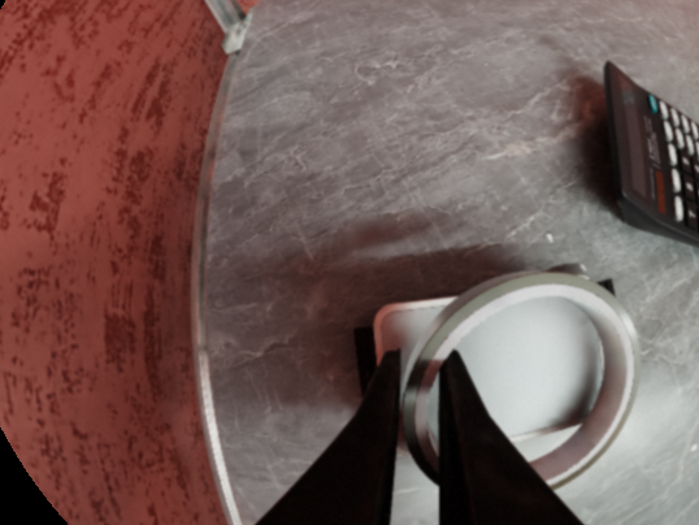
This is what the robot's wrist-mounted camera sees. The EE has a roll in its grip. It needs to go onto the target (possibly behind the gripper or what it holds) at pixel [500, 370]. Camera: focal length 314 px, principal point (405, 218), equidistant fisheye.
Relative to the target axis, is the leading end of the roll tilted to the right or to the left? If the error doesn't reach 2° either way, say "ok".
left

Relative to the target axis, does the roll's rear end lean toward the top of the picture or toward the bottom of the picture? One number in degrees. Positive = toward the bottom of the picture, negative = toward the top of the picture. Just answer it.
11

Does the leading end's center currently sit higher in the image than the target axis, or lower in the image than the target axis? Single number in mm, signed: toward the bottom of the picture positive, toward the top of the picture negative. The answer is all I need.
6.0

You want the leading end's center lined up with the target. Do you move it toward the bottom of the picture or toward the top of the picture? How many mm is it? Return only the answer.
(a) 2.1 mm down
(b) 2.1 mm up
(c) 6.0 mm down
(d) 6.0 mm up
d
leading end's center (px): (522, 388)
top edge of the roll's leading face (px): (526, 271)
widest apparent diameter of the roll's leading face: 231 px
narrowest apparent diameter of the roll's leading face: 190 px
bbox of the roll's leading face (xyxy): [402, 271, 617, 480]
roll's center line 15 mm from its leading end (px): (537, 403)
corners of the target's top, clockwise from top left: (370, 304), (593, 270), (611, 414), (387, 459)
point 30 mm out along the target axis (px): (520, 382)
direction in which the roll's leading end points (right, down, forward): [0.00, 0.15, 0.99]

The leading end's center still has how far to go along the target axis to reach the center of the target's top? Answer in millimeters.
Can't tell exactly when looking along the axis: probably 8 to 23 mm. A look from the side would help.
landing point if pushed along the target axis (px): (514, 383)
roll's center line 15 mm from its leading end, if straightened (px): (534, 396)
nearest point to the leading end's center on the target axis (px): (507, 374)
